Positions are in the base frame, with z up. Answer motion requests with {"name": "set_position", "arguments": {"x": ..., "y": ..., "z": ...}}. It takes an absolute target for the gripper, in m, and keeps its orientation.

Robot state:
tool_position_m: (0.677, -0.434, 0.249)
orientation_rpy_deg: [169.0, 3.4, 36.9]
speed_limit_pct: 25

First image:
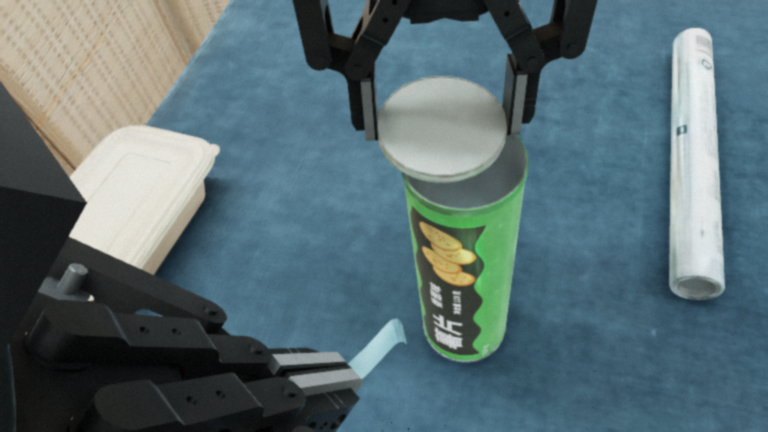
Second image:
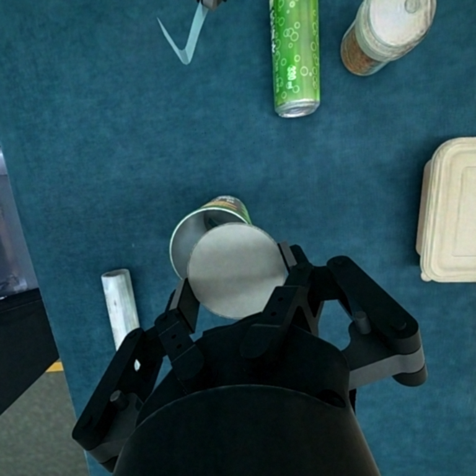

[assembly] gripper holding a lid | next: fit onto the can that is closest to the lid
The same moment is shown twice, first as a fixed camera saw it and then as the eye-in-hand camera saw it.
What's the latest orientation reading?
[169.0, 3.4, 36.9]
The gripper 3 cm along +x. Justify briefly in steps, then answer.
Now at (0.677, -0.434, 0.249)
Move by (0.030, 0.000, 0.000)
x: 0.677 + 0.030 = 0.707
y: -0.434 + 0.000 = -0.434
z: 0.249 + 0.000 = 0.249
Answer: {"name": "set_position", "arguments": {"x": 0.707, "y": -0.434, "z": 0.249}}
